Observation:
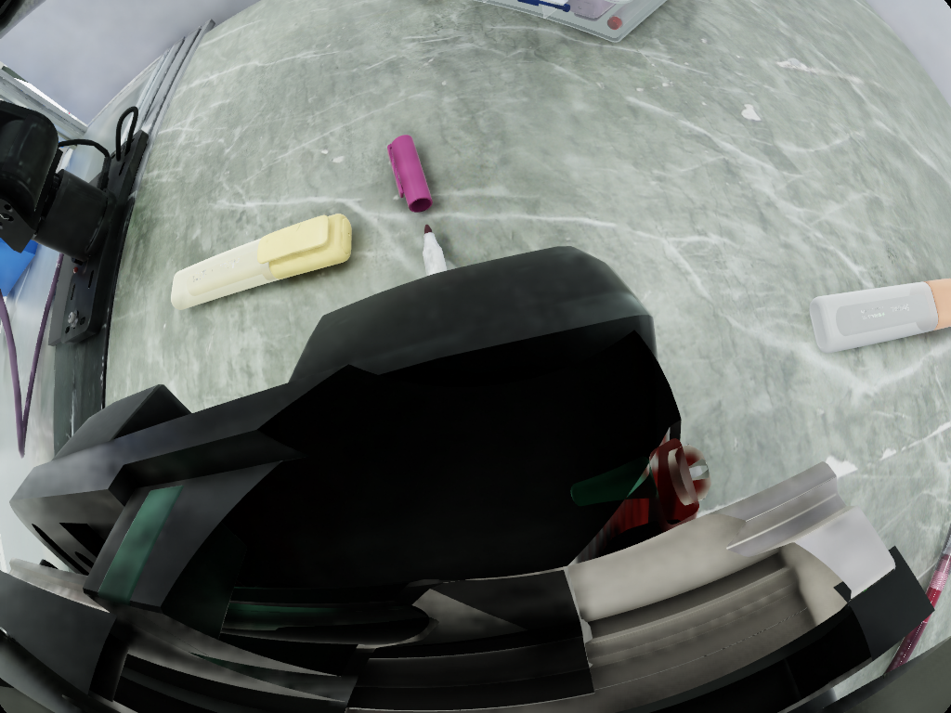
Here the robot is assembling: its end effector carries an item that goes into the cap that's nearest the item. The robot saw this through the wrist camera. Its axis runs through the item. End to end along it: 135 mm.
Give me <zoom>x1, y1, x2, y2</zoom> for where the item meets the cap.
<zoom>380, 180, 500, 300</zoom>
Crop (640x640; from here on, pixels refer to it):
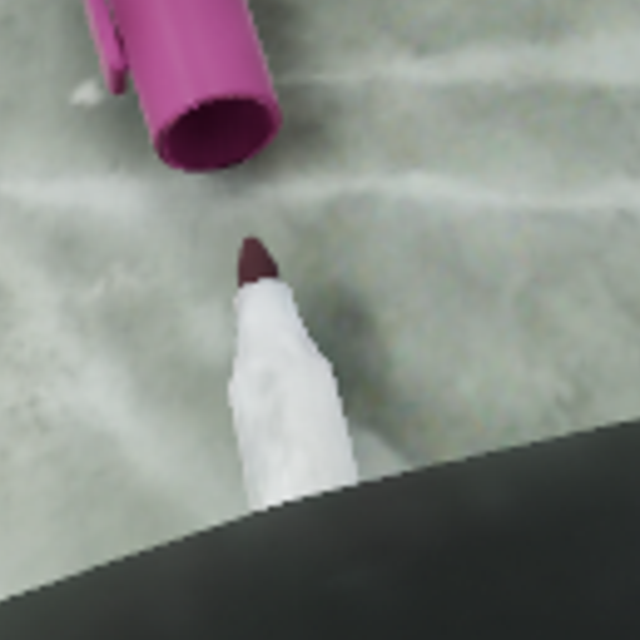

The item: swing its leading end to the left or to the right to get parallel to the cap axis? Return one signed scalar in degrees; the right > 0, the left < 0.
-4

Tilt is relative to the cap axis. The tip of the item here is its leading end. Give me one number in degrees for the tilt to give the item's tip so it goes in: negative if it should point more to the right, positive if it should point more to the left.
+4°

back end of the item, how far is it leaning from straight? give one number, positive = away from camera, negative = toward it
-3°

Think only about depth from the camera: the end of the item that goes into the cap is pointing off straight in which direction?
Away from the camera

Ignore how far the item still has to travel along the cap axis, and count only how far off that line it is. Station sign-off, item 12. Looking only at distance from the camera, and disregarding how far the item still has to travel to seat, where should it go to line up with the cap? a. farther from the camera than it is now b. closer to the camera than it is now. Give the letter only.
a

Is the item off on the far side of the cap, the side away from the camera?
No
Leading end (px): [250, 238]
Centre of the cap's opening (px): [218, 133]
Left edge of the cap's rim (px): [164, 151]
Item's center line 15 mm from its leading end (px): [283, 395]
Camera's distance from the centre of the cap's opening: 18.2 cm
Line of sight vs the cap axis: 54°
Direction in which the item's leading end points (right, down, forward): [-0.22, -0.93, 0.28]
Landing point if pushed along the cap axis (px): [210, 112]
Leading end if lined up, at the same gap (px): [258, 258]
